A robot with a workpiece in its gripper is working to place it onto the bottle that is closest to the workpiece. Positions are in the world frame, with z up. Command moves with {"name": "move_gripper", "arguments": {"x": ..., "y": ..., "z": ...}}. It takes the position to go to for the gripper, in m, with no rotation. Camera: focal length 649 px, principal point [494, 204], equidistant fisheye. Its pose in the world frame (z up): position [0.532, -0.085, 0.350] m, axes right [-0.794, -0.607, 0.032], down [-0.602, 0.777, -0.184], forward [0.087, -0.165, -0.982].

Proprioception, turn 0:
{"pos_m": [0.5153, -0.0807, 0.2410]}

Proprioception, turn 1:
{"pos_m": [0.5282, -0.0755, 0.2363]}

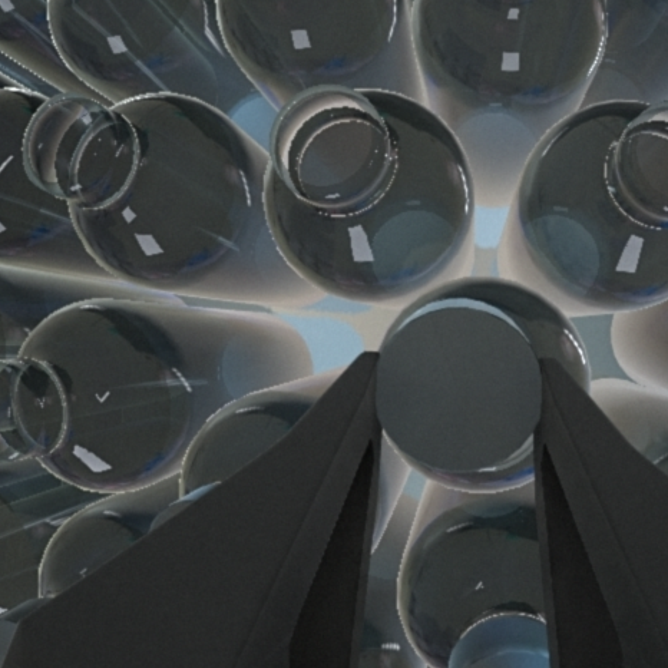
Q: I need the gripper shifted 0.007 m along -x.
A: {"name": "move_gripper", "arguments": {"x": 0.5212, "y": -0.0755, "z": 0.2363}}
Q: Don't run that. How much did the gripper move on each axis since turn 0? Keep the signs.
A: [0.0129, 0.0052, -0.0047]
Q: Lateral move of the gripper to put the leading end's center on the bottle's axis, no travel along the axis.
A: {"name": "move_gripper", "arguments": {"x": 0.5194, "y": -0.0721, "z": 0.2363}}
